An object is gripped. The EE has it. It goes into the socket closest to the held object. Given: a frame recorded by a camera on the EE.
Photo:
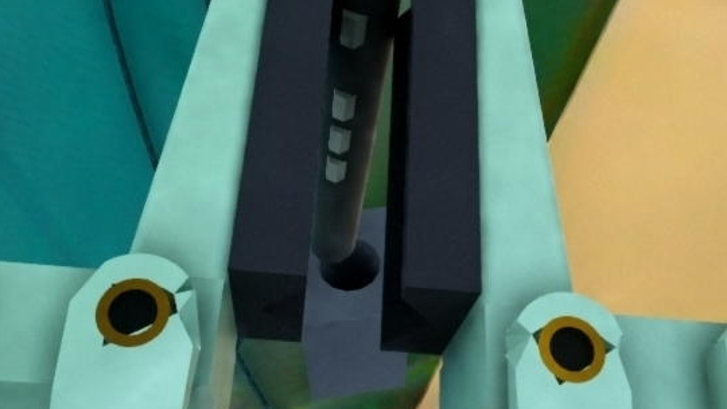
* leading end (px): [331, 245]
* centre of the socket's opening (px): [349, 263]
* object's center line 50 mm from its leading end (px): [349, 112]
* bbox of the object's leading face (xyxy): [308, 225, 354, 265]
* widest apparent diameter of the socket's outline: 63 px
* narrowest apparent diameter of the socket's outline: 52 px
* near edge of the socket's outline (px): [350, 291]
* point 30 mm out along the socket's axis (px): [346, 189]
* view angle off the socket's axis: 32°
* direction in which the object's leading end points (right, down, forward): [-0.12, 0.52, 0.84]
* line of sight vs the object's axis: 28°
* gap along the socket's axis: 14.2 mm
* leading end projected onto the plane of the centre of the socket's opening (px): [333, 277]
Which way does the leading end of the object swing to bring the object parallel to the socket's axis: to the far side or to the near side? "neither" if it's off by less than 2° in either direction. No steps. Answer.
near side
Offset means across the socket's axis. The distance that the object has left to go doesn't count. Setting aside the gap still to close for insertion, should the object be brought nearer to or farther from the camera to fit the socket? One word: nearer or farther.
farther
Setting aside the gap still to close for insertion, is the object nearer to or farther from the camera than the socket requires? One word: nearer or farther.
nearer
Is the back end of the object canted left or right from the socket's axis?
right
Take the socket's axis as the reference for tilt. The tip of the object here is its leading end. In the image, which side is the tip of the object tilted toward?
Left
